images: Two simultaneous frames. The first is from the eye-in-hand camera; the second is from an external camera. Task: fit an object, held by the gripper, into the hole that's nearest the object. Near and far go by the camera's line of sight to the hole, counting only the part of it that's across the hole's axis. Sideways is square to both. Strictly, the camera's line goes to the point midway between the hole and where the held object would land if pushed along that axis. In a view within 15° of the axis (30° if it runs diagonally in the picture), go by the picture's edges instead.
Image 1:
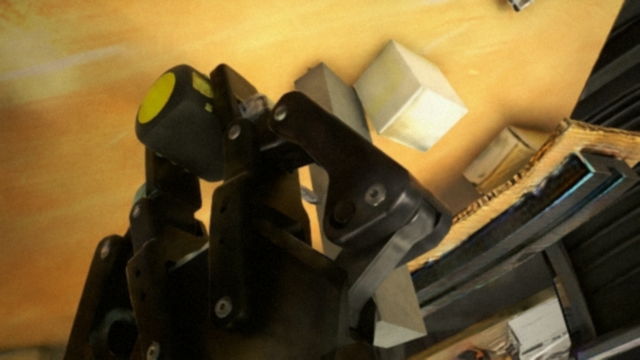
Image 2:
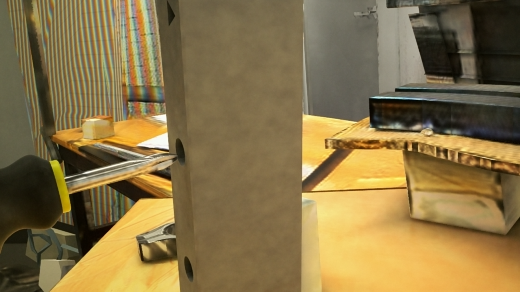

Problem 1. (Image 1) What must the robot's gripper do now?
Swing the object's rear end 3° down in the image and 3° closer to the camera, pivoting on its leading end. Shift the object 4 mm up in the image and 3 mm closer to the camera. Then guide it straight in.
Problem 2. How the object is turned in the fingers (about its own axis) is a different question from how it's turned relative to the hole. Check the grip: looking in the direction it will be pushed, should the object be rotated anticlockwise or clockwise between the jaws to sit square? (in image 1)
It should be rotated anticlockwise between the jaws.
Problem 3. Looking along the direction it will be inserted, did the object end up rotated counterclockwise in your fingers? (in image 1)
No
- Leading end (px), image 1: (319, 203)
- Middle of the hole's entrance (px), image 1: (329, 200)
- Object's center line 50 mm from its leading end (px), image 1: (249, 157)
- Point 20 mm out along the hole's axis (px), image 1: (305, 186)
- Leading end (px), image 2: (177, 156)
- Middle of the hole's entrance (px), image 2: (180, 152)
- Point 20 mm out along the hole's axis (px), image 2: (122, 162)
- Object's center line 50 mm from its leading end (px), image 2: (21, 197)
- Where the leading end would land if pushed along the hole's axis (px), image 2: (184, 155)
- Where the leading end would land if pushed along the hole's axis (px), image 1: (322, 204)
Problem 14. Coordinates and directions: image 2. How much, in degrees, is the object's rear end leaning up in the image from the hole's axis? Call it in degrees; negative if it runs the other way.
-4
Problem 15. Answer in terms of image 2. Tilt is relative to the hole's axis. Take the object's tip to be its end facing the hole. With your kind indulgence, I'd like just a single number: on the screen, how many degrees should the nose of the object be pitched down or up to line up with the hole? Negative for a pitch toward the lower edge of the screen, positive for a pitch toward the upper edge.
-4°
